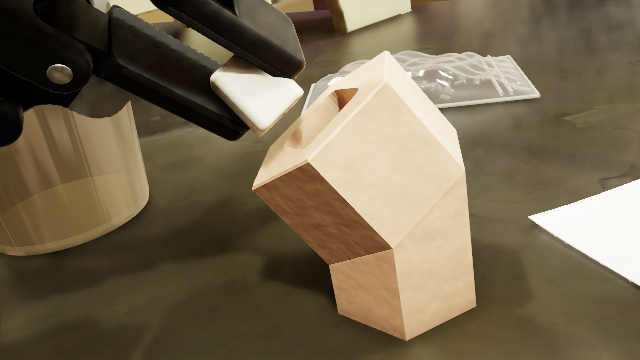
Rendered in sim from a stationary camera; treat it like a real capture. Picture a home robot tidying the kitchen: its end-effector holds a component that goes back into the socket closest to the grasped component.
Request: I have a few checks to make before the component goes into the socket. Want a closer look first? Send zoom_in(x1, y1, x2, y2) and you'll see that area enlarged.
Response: zoom_in(180, 0, 420, 240)
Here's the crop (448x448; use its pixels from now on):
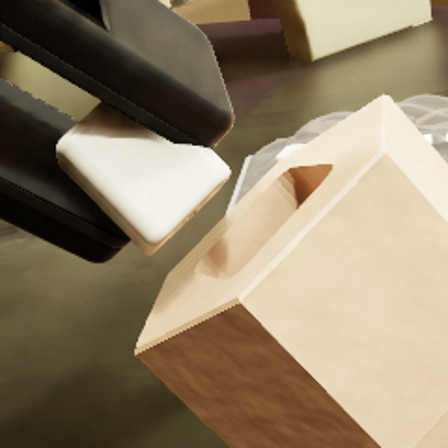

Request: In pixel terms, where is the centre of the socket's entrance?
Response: (260, 219)

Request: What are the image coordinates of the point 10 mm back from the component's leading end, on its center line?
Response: (134, 160)

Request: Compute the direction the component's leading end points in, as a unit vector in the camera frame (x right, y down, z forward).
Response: [0.70, 0.71, 0.10]

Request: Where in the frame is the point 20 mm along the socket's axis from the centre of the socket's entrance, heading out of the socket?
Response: (150, 102)

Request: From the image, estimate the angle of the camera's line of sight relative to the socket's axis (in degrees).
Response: 78.4

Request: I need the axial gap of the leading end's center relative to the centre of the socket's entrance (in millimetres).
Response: 6

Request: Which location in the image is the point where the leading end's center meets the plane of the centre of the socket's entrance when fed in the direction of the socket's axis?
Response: (222, 250)

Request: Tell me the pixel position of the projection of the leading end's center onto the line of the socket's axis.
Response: (228, 185)

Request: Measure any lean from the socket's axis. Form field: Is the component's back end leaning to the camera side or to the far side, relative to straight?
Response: The back end leans 10.0° to the far side.

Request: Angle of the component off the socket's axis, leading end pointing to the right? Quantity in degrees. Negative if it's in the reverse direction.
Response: 0.8

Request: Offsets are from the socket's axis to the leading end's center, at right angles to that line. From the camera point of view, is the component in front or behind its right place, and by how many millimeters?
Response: Behind, 3 mm

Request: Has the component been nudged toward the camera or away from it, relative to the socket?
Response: Away from it
